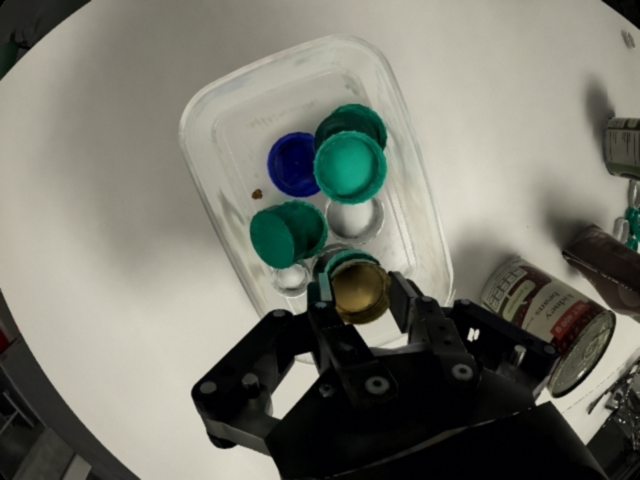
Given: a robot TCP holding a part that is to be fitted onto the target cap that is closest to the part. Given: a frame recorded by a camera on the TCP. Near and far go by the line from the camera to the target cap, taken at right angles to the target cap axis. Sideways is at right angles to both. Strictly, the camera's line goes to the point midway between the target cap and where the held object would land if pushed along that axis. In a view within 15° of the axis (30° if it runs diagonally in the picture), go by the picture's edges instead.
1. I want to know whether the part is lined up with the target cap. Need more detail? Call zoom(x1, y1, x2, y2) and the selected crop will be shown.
zoom(280, 220, 410, 350)
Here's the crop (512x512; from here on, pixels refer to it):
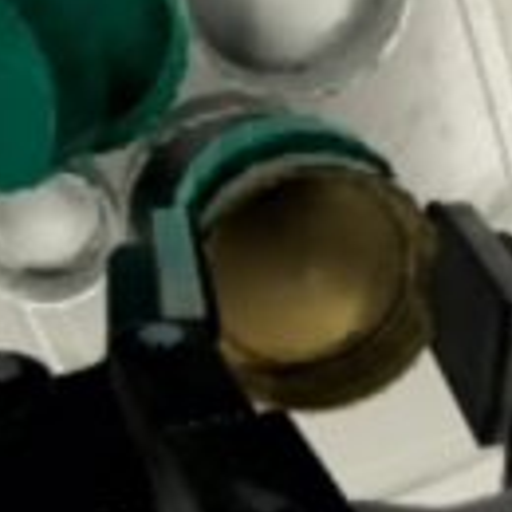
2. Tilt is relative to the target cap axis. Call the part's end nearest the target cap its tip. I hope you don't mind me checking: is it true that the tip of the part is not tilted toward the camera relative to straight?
Yes
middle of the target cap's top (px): (296, 247)
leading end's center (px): (305, 270)
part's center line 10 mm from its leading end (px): (316, 293)
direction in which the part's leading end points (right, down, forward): [-0.04, -0.17, 0.99]
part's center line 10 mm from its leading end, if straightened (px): (316, 300)
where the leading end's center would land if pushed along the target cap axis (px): (296, 248)
